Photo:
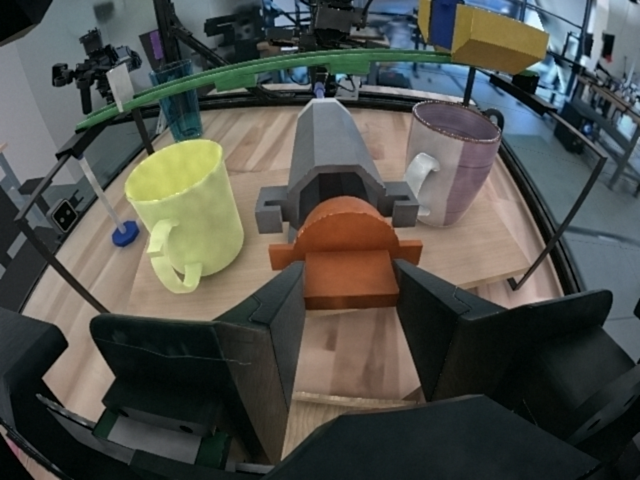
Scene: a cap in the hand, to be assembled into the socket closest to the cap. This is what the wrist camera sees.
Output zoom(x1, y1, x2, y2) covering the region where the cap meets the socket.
zoom(210, 140, 450, 380)
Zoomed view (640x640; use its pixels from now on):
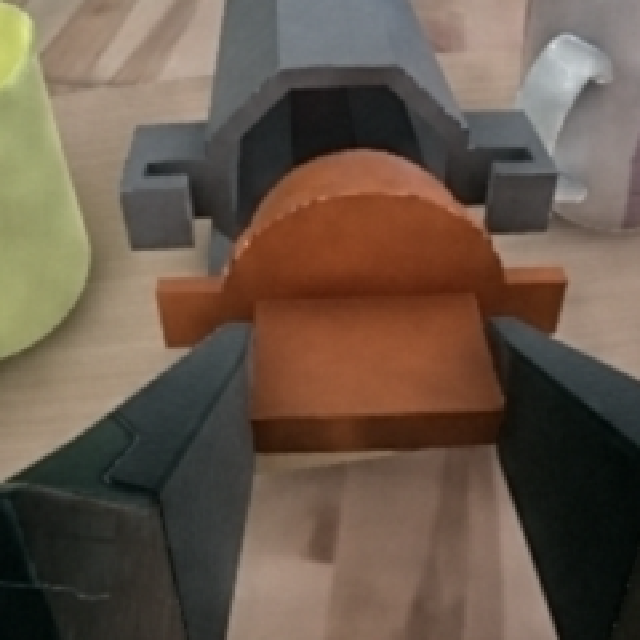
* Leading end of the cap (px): [355, 236]
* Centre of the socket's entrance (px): [339, 183]
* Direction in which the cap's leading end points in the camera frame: [0.00, -0.60, 0.80]
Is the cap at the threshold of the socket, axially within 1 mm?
No
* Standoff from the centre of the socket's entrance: 9.5 mm
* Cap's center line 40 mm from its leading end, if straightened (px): [381, 411]
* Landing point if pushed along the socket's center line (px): [351, 206]
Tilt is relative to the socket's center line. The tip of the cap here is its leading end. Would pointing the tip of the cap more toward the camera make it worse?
No
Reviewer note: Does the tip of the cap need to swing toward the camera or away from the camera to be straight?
The tip needs to swing 3° toward the camera.
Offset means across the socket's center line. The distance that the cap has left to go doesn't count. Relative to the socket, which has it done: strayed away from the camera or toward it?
away
